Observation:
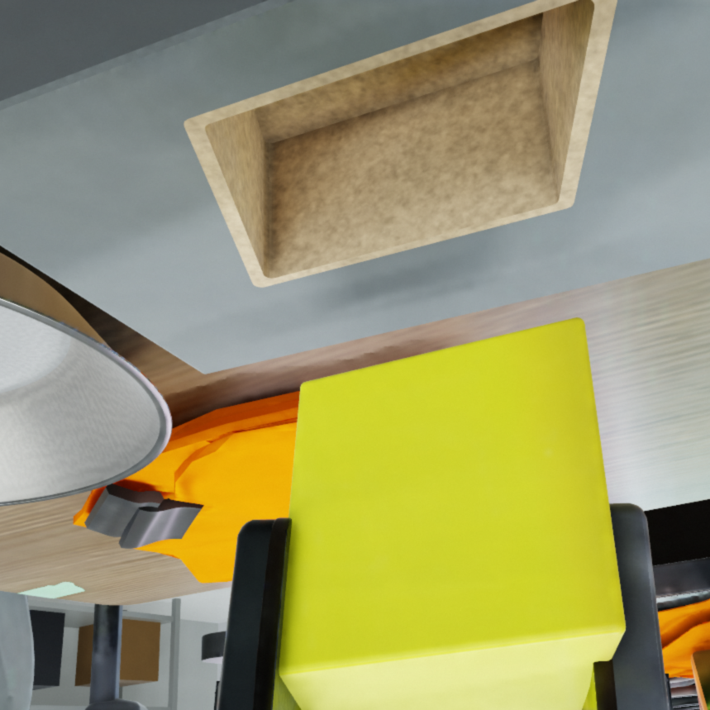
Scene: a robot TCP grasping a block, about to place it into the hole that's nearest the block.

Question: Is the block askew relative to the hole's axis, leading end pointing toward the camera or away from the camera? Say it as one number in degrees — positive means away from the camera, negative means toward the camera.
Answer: 13

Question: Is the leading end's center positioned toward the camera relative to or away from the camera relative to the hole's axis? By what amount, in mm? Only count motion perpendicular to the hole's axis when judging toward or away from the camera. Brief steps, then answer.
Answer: Leading end at [435, 410], hole at [395, 167]
Gap along the axis ≈ 21.0 mm
Pushed straight in, it lands at [426, 280]
Its miss has a component of 113.3 px away from the camera
Scale that way ≈ 4.09 px/mm
Offset = 113.3 / 4.09 = 27.7 mm
=> Away, 27.7 mm

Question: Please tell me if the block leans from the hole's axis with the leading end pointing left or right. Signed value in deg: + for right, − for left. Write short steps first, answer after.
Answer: Leading end at [435, 410]
30 mm back along its center line: [438, 611]
If it were straight, that would be at [452, 624]
The difference has a component of 12.8 px left
At about 7.89 px/mm, that's 12.8 / 7.89 = 1.6 mm
Its tail end leans asin(1.6 / 30) = 3° that way, so its leading end points right
=> 3
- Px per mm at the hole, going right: 8.2
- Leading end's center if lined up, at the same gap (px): [406, 323]
